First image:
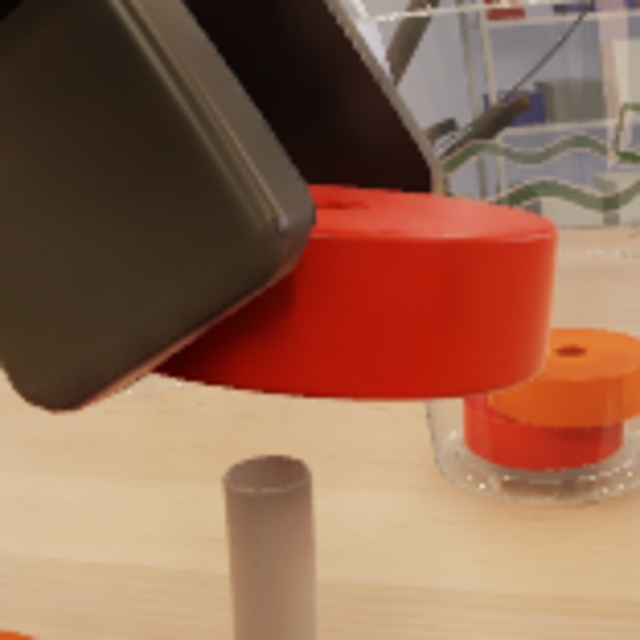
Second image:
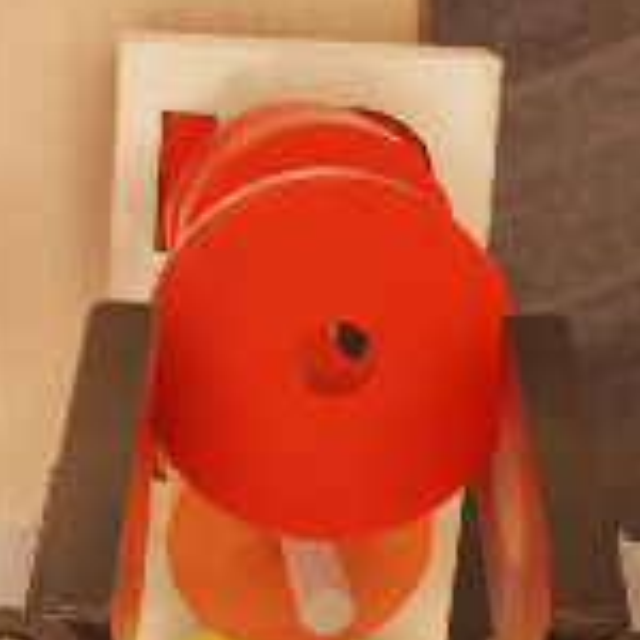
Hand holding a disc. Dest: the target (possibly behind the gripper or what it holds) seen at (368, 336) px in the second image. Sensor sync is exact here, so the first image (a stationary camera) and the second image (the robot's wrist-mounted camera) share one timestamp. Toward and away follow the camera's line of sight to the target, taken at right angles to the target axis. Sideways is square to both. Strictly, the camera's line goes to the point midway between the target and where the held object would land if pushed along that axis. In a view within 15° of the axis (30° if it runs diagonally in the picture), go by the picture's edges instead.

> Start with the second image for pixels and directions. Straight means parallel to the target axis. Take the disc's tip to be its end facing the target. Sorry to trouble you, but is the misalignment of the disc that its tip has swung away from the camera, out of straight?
Yes

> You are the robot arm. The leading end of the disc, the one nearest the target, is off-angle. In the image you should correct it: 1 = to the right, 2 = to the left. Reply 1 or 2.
2

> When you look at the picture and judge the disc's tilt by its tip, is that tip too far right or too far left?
The tip is too far right.

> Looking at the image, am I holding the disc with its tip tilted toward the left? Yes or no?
No

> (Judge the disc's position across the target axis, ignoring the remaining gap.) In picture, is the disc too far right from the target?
No

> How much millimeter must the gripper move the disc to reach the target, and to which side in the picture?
4 mm to the right

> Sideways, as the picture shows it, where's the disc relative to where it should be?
Too far left

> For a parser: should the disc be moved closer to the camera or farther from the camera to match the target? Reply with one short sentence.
It should be moved farther from the camera.

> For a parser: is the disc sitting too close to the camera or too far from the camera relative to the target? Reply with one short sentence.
It is too close to the camera.

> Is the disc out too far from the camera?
No
